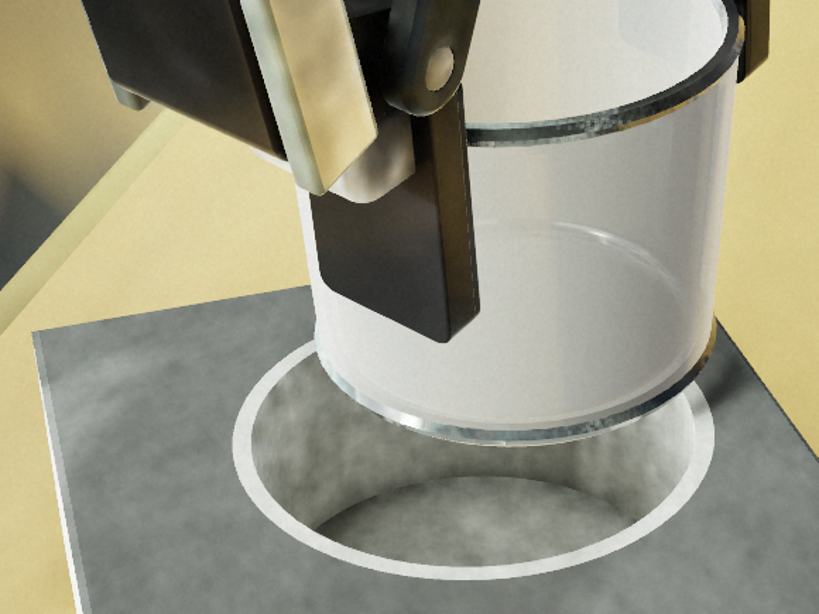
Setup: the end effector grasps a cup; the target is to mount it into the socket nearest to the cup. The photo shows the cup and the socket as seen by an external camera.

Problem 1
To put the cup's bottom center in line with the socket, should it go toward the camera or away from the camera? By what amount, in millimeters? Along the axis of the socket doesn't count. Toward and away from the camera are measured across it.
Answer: 20 mm toward
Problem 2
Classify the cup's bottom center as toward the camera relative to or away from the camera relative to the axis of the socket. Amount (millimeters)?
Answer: 20 mm away
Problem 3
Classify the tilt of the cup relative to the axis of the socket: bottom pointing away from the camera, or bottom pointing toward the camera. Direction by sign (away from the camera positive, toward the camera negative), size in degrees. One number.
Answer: 0.6
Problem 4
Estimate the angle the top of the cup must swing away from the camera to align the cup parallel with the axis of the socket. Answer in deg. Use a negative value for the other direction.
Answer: 0.6
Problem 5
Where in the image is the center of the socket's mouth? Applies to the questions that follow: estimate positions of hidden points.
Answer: (470, 427)
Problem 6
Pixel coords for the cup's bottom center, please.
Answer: (513, 340)
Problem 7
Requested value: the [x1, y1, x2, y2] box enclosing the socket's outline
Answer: [252, 310, 694, 567]
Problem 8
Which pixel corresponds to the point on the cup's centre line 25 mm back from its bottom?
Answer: (509, 191)
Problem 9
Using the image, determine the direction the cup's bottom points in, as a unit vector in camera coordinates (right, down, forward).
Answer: [0.08, 0.87, 0.49]
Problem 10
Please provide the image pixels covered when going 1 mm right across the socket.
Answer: 7.3
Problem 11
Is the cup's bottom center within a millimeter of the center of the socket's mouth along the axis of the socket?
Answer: yes
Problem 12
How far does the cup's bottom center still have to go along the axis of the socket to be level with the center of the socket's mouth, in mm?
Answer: 1 mm
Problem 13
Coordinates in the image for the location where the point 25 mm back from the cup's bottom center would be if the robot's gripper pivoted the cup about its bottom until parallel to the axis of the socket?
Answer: (509, 190)
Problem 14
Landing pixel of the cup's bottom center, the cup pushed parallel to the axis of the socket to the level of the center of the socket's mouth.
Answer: (513, 345)
